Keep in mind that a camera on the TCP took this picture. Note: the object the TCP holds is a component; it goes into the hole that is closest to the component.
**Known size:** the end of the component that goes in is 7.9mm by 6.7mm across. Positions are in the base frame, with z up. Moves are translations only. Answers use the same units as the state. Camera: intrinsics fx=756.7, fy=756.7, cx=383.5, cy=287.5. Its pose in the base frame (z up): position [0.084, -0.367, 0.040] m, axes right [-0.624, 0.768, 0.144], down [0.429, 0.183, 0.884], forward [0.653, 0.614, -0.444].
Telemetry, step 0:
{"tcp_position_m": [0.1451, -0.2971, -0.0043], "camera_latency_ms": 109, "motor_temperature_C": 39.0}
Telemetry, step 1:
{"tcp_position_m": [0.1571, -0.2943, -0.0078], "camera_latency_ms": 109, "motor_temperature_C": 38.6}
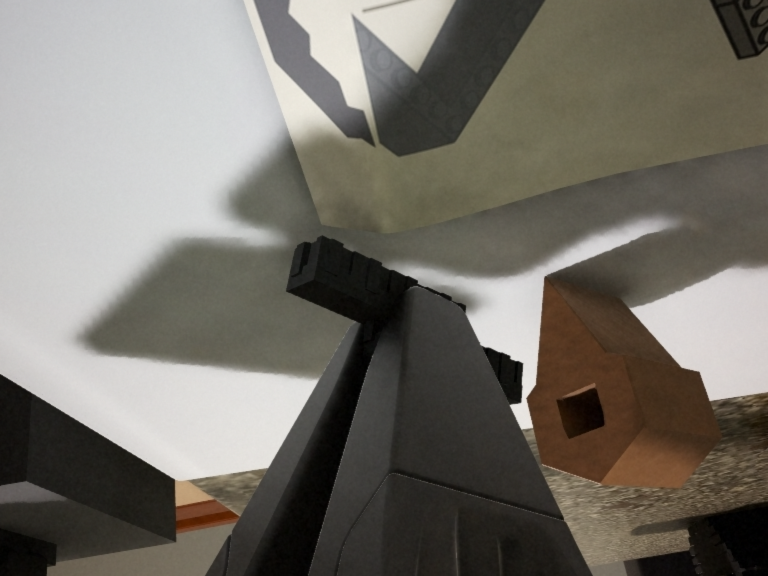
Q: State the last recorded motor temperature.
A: 38.6 C
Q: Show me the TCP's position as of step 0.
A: [0.1451, -0.2971, -0.0043]
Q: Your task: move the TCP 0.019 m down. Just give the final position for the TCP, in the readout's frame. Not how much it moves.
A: [0.1571, -0.2943, -0.0268]
